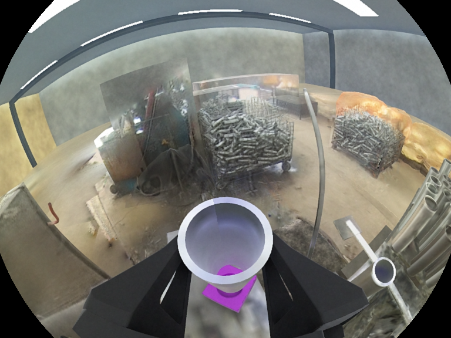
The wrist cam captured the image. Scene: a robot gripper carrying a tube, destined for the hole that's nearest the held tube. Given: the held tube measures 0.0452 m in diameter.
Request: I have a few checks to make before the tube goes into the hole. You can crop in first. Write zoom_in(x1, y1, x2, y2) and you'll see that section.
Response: zoom_in(160, 160, 320, 320)
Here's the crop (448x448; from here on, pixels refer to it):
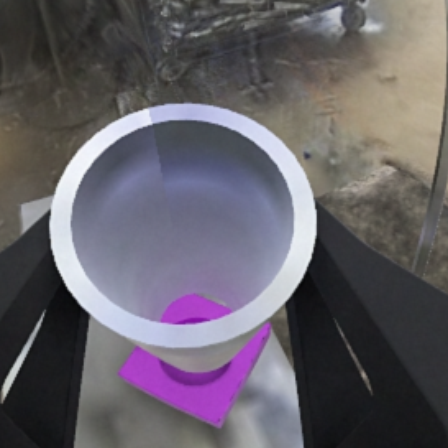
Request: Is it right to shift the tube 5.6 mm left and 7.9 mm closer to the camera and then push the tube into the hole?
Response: No. That move goes the wrong way. Tilt the tube's rear end 13° farther from the camera, pivoting on its leading end. Move the tube 5.6 mm left and 7.9 mm farther from the camera. Then slide it straight in.
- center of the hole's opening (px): (195, 351)
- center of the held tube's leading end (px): (198, 329)
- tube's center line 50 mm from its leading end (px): (195, 314)
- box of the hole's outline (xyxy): [157, 317, 233, 385]
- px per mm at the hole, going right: 1.7
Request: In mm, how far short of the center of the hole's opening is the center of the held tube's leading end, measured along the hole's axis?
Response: Unclear at this size: about 34 to 65 mm. A closer look would settle it.
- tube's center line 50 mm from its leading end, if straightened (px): (185, 291)
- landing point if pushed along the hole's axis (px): (208, 359)
